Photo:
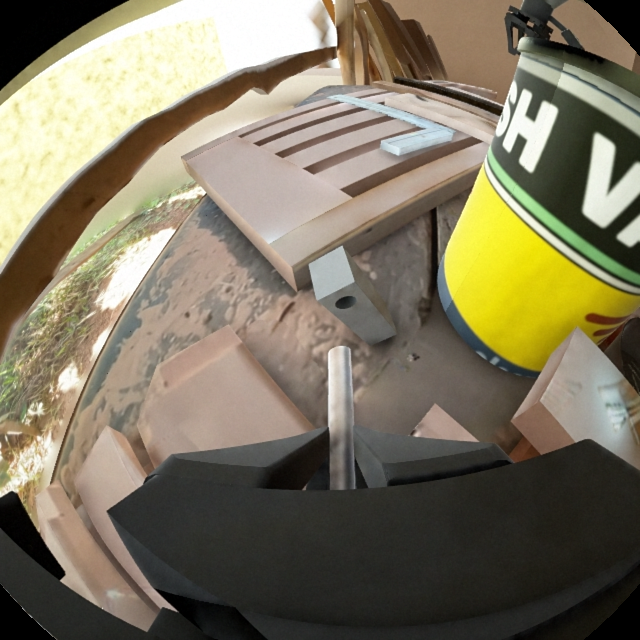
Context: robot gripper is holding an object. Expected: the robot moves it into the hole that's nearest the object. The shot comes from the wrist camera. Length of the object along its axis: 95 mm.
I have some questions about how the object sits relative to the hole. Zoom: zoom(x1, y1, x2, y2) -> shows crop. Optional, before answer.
zoom(250, 270, 420, 440)
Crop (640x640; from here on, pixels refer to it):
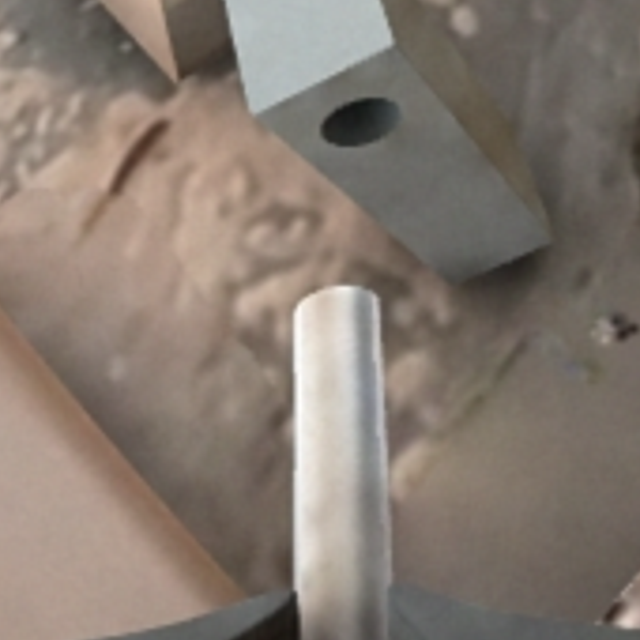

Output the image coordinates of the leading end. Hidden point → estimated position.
[337, 306]

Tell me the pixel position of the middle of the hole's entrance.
[361, 123]

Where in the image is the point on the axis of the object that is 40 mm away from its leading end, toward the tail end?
[347, 603]

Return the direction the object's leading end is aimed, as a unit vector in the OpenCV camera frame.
[0.01, -0.73, 0.69]

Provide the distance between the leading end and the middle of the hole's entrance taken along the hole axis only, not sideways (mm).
28.5 mm

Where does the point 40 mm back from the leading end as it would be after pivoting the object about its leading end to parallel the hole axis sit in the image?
[410, 613]

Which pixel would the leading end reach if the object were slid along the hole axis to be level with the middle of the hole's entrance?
[293, 126]

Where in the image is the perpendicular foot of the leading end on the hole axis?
[411, 298]

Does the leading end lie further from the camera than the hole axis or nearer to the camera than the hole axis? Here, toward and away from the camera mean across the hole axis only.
nearer

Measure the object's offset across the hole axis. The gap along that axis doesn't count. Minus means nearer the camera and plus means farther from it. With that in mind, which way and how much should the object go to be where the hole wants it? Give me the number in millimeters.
+3.6 mm

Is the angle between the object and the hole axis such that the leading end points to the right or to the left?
right

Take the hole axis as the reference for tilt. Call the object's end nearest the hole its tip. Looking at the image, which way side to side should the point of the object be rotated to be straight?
Left

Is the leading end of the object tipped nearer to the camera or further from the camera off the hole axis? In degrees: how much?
further, 13°
